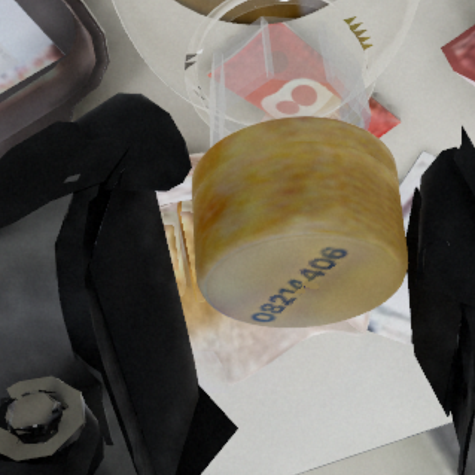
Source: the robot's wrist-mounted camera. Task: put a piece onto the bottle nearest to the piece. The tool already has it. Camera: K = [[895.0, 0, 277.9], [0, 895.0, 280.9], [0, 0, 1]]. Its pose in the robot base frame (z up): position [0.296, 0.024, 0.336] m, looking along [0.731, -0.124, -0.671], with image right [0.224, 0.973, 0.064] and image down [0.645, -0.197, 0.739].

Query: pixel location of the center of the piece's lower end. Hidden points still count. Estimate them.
[294, 180]
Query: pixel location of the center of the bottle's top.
[290, 136]
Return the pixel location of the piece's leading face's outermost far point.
[300, 233]
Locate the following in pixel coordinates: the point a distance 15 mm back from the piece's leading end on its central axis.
[302, 271]
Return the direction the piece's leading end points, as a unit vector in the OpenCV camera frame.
[-0.06, -0.87, 0.48]
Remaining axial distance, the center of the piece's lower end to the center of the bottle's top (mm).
5.9 mm
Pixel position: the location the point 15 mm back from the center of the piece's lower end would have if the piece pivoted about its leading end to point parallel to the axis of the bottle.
[302, 256]
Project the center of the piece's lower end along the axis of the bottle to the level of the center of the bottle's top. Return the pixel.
[290, 153]
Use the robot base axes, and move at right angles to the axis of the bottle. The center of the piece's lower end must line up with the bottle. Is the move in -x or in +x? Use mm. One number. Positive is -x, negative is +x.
+3.0
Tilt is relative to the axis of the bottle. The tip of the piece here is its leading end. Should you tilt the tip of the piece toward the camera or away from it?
away
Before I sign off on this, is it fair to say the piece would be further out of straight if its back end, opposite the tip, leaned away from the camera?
Yes
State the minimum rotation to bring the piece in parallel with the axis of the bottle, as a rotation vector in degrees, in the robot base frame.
[-3, -13, 0]
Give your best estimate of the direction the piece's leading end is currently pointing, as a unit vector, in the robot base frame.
[-0.23, 0.05, -0.97]
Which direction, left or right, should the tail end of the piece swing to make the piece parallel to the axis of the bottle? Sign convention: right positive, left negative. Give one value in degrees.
+1
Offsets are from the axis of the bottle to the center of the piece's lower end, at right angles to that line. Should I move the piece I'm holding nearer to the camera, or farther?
I should move it nearer.
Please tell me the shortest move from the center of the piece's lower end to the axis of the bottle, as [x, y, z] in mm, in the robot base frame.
[-3.0, 0.6, 0.0]
